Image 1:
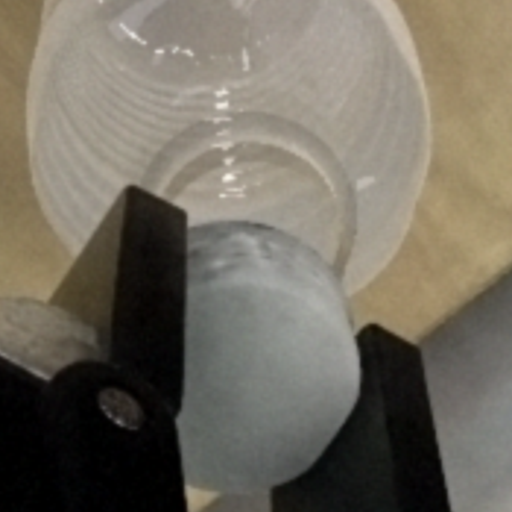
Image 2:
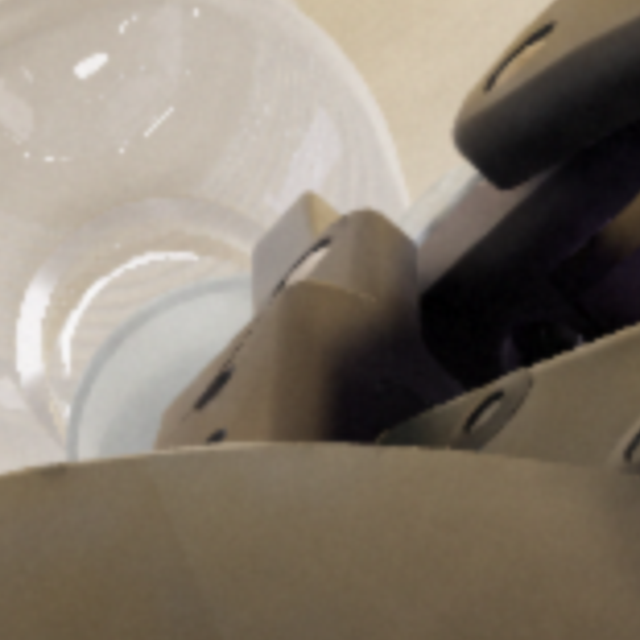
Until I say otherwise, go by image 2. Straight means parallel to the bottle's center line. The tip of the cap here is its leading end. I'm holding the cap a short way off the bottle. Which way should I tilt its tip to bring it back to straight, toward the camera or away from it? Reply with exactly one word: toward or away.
away

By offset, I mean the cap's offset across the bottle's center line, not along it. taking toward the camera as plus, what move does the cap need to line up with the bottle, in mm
-4 mm

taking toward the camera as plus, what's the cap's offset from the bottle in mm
+4 mm

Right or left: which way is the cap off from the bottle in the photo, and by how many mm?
Right, 3 mm

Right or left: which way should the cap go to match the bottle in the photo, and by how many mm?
Left, 3 mm

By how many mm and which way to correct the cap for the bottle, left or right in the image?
3 mm left
